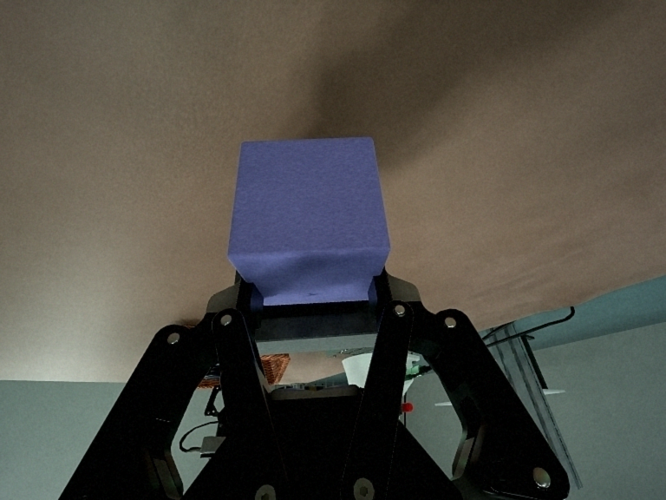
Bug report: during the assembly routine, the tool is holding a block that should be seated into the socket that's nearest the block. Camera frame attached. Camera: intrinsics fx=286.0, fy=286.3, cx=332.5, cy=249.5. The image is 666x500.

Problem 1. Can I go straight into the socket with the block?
No. Swing the block's tail end 6° to the far side, pivoting on its leading end. Move the block 8.7 mm left and 2.4 mm to the near side. Then slide it straight in.
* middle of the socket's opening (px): (303, 269)
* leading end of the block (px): (315, 255)
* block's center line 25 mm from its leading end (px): (313, 234)
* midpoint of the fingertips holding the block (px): (314, 245)
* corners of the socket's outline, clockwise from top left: (258, 233), (348, 227), (358, 312), (250, 320)
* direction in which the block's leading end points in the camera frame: [0.00, 0.45, 0.89]
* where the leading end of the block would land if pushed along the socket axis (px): (317, 263)
